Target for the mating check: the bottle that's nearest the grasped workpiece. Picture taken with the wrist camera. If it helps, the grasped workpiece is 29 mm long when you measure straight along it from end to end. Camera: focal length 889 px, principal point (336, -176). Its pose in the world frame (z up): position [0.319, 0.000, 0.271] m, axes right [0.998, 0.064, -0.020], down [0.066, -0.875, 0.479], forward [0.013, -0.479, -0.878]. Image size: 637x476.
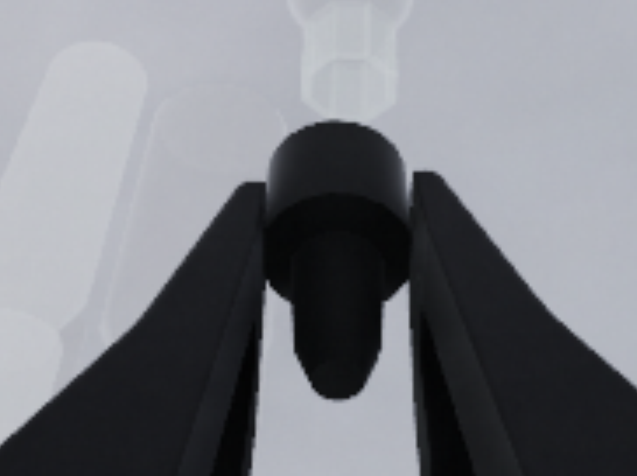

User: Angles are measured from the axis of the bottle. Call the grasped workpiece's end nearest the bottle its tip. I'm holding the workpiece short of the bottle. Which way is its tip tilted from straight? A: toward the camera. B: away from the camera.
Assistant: B

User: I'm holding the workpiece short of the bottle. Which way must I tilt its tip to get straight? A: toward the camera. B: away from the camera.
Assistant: A

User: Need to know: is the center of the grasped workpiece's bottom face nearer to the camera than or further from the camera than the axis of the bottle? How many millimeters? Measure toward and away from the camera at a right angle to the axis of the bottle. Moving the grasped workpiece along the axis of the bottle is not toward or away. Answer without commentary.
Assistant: Further, 5.9 mm

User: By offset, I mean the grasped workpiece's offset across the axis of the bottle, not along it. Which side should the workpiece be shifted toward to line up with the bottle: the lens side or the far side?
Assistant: the lens side

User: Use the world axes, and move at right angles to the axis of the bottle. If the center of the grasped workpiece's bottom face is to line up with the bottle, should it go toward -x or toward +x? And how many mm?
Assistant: +x, 1.1 mm

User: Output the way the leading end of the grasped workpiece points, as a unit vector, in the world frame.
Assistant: [0.00, -0.17, -0.99]

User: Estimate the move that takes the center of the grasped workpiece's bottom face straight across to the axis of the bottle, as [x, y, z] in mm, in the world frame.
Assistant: [1.1, 6.0, 0.0]

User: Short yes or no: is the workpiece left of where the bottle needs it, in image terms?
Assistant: Yes

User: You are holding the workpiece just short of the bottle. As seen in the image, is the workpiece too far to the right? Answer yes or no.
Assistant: No

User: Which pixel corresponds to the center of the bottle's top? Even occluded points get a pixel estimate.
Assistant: (348, 88)

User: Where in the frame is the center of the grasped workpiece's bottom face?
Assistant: (336, 177)

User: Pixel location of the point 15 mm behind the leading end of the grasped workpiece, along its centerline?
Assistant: (335, 268)

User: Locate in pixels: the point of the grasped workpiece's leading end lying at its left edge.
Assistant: (266, 176)

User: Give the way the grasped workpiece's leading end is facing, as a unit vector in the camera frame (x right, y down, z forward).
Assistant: [0.01, -0.32, 0.95]

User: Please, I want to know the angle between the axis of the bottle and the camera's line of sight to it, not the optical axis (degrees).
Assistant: 45 degrees

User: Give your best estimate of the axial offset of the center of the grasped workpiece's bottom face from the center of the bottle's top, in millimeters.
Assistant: 10.1 mm

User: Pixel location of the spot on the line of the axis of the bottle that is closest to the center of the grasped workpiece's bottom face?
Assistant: (347, 146)

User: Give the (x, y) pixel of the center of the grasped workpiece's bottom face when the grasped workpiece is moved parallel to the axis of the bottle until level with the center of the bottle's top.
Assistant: (337, 118)

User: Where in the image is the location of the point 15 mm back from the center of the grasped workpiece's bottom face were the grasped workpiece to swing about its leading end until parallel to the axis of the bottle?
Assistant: (333, 284)
